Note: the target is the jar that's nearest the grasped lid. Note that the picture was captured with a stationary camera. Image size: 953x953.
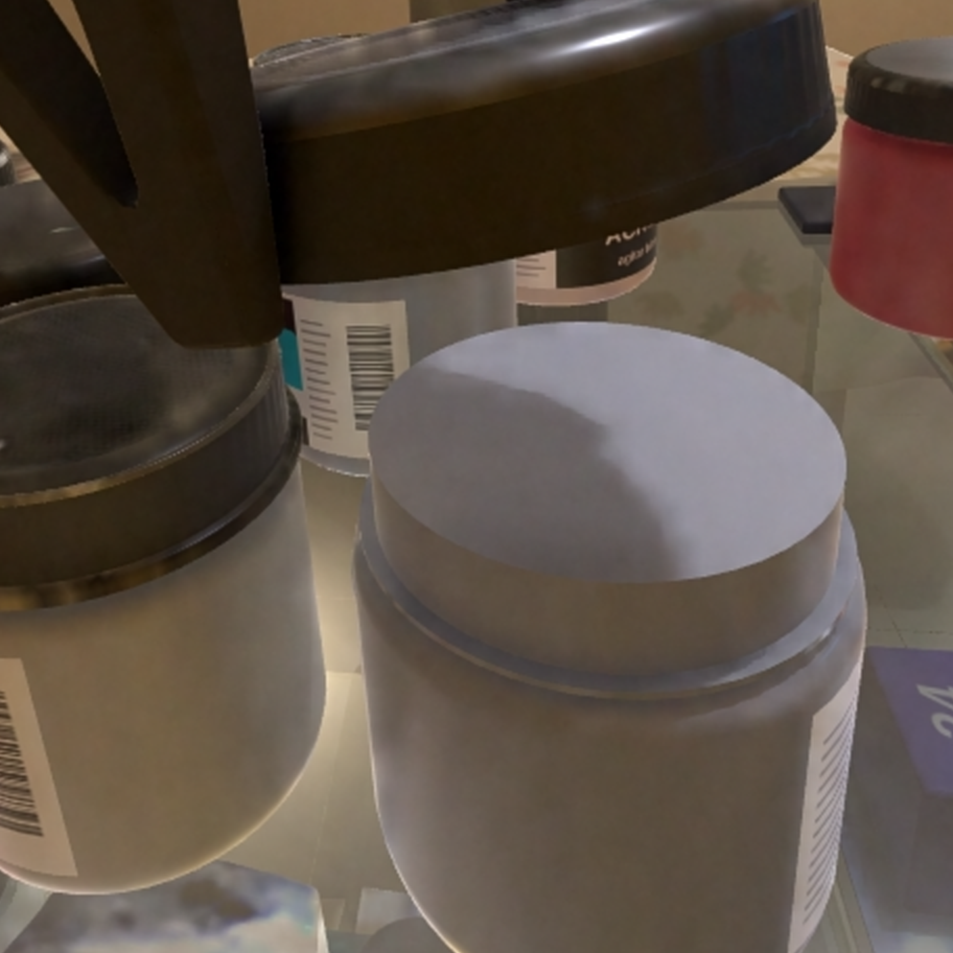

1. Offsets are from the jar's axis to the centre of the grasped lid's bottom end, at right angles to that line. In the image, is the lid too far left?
Yes
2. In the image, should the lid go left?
No
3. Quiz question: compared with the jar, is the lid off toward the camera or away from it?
Toward it
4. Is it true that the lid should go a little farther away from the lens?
Yes
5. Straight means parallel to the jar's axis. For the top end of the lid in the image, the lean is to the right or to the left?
left
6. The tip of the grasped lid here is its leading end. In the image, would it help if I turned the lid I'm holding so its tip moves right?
No
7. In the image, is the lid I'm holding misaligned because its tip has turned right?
Yes
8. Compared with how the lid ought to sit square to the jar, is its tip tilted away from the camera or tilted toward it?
Toward it
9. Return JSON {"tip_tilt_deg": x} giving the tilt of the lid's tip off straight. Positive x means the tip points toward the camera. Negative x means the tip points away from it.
{"tip_tilt_deg": 6.1}
